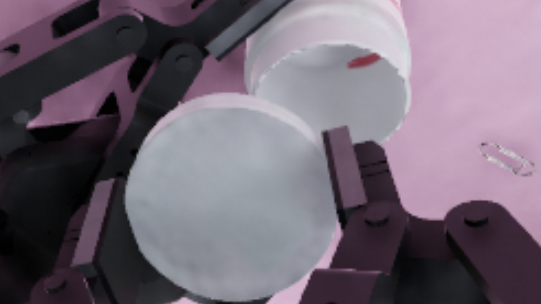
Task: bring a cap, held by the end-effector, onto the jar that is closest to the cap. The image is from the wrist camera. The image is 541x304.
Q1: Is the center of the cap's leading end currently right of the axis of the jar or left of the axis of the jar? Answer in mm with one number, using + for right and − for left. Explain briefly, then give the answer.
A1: Leading end at [232, 188], jar at [328, 105]
Gap along the axis ≈ 26.6 mm
Pushed straight on, it lands at [236, 121]
Its miss has a component of 92.6 px left
Scale that way ≈ 3.47 px/mm
Offset = 92.6 / 3.47 = 26.7 mm
=> -26.7
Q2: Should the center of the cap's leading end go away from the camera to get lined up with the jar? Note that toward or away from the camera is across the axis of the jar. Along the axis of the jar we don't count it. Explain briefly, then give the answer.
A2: Leading end at [232, 188], jar at [328, 105]
Gap along the axis ≈ 26.6 mm
Pushed straight on, it lands at [236, 121]
Its miss has a component of 14.1 px away from the camera
Scale that way ≈ 2.56 px/mm
Offset = 14.1 / 2.56 = 5.5 mm
=> No
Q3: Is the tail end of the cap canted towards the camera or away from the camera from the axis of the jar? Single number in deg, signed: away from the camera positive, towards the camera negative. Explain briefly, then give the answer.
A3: If it were straight, the cap would be seen about 48° from end-on
It's seen about 24° from end-on
Its tail end leans 48 - 24 = 24° towards the camera, so its leading end points away from the camera
=> -24
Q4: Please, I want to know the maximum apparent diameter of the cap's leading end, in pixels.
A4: 202 px
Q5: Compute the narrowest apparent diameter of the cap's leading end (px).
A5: 184 px
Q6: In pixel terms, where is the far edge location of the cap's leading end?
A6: [235, 277]
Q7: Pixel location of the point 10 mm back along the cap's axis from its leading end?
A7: [230, 204]
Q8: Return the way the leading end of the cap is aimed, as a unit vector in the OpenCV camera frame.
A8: [0.09, -0.35, 0.93]
